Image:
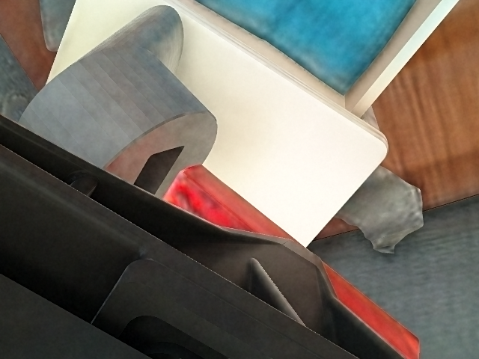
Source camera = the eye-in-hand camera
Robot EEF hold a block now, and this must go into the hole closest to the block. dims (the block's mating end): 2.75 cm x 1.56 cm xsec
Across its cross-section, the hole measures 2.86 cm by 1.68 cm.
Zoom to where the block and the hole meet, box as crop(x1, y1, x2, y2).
crop(50, 100, 230, 280)
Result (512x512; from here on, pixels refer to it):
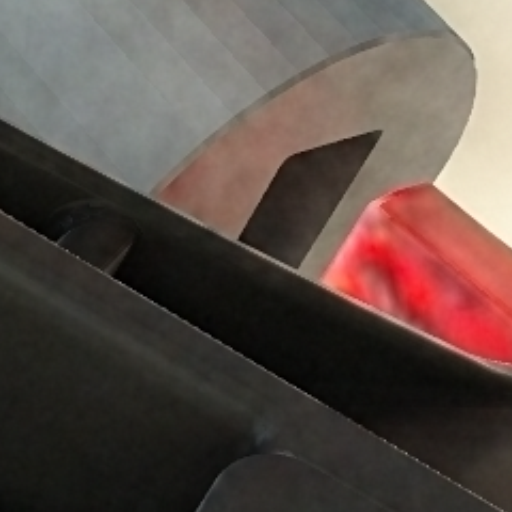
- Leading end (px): [337, 280]
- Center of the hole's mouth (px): [285, 227]
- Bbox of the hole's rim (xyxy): [186, 126, 386, 327]
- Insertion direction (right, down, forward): [-0.67, -0.70, 0.25]
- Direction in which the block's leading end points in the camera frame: [-0.77, -0.61, 0.17]
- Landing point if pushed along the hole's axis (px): [283, 219]

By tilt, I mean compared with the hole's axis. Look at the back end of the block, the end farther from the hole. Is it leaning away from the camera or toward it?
Away

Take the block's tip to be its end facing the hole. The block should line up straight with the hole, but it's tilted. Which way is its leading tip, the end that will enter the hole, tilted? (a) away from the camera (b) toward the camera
b

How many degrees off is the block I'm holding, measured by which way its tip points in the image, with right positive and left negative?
-8.5°

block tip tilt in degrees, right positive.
-8.5

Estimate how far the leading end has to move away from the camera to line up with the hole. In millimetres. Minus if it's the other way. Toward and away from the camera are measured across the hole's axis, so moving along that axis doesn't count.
3

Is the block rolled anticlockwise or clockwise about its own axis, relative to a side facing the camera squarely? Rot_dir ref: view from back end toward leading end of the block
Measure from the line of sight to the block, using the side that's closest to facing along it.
Anticlockwise

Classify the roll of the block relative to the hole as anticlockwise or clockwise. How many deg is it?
12.5° clockwise
